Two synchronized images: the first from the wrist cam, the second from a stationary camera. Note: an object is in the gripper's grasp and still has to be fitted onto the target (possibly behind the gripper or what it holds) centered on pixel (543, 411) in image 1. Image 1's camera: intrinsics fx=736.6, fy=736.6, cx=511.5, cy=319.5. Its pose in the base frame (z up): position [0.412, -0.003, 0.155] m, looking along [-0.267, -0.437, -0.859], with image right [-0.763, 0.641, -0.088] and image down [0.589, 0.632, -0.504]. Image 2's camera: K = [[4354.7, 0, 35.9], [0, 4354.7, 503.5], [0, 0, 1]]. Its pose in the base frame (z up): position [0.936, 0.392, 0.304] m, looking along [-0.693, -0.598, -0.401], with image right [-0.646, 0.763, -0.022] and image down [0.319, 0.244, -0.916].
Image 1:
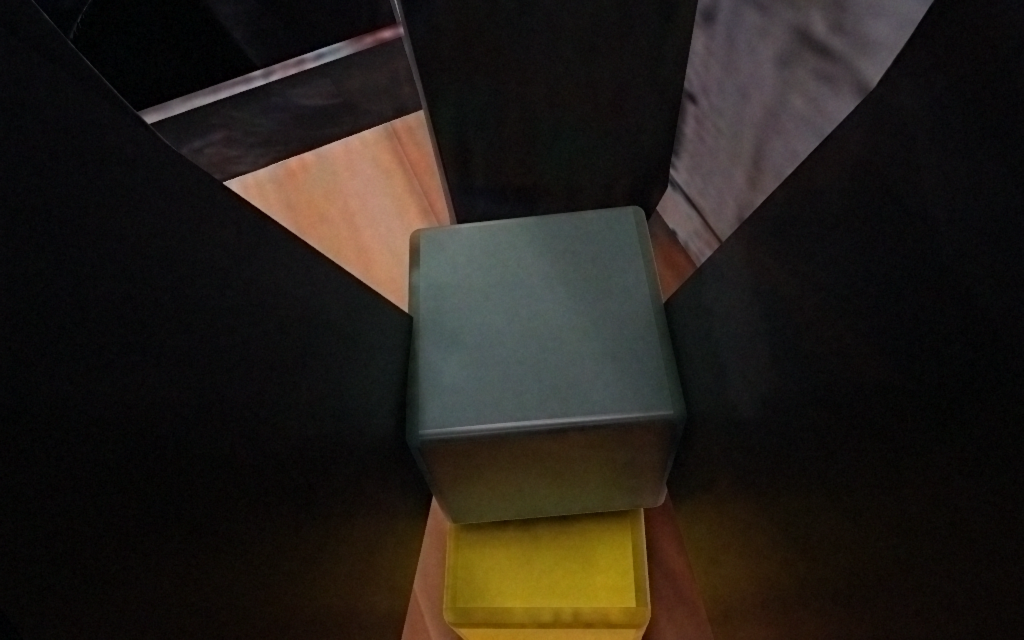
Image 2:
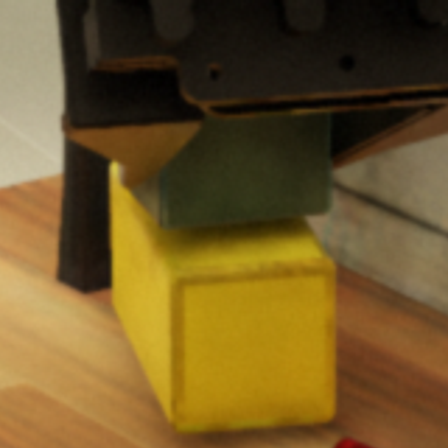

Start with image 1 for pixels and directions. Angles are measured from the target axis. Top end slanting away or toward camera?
away

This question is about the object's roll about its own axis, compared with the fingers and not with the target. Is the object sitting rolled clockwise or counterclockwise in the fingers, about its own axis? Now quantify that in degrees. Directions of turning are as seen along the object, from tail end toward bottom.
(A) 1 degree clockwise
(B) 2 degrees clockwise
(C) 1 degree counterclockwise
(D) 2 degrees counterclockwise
D

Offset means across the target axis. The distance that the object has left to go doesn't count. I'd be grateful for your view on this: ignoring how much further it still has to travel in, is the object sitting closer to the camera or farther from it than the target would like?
closer

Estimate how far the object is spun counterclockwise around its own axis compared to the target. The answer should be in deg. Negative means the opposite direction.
5

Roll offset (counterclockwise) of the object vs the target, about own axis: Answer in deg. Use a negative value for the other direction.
5
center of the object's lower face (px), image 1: (545, 420)
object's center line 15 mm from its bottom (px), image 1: (539, 371)
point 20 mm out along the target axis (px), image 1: (535, 349)
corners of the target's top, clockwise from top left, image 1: (462, 253), (623, 247), (651, 623), (440, 622)
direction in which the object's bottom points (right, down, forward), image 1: [0.09, 0.54, 0.84]
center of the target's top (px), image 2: (219, 205)
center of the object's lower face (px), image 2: (224, 199)
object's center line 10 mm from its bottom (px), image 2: (223, 142)
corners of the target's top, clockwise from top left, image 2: (109, 155), (263, 144), (336, 260), (171, 272)
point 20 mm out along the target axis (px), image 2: (218, 93)
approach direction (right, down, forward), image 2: [0.02, 0.92, 0.40]
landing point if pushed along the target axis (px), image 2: (224, 210)
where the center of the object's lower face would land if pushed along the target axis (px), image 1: (546, 425)

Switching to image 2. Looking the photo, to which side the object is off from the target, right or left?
Right

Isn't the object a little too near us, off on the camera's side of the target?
Yes

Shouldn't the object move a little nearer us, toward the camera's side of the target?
No
